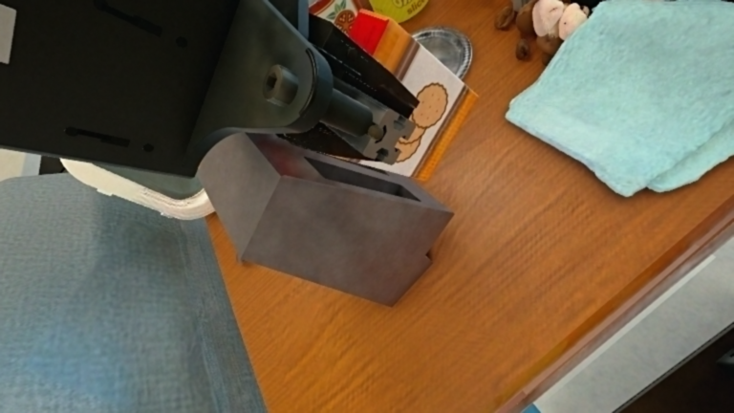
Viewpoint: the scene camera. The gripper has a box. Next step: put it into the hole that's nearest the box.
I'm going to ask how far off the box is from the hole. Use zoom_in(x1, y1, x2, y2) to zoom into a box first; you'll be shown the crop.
zoom_in(160, 0, 420, 260)
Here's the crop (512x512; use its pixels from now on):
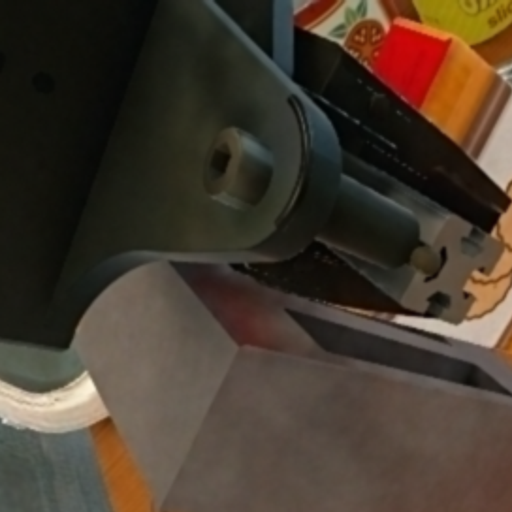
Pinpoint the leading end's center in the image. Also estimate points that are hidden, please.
(423, 319)
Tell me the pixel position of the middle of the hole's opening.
(417, 359)
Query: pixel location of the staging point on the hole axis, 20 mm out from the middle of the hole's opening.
(459, 287)
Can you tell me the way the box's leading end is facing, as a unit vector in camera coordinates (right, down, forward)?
[-0.46, 0.83, 0.32]
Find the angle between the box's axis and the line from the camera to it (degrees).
79°
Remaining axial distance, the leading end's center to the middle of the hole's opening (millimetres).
10 mm
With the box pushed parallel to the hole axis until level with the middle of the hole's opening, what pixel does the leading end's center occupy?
(402, 355)
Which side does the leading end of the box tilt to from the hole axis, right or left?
Right
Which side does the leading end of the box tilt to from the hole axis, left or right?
Right
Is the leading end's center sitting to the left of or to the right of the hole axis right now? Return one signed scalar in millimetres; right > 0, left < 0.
-3
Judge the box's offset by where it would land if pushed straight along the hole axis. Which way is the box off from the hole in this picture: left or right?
left
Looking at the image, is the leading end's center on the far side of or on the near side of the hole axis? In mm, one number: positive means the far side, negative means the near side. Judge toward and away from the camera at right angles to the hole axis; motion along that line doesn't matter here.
-5
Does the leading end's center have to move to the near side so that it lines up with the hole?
No
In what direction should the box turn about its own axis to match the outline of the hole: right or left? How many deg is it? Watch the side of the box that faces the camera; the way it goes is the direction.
0°
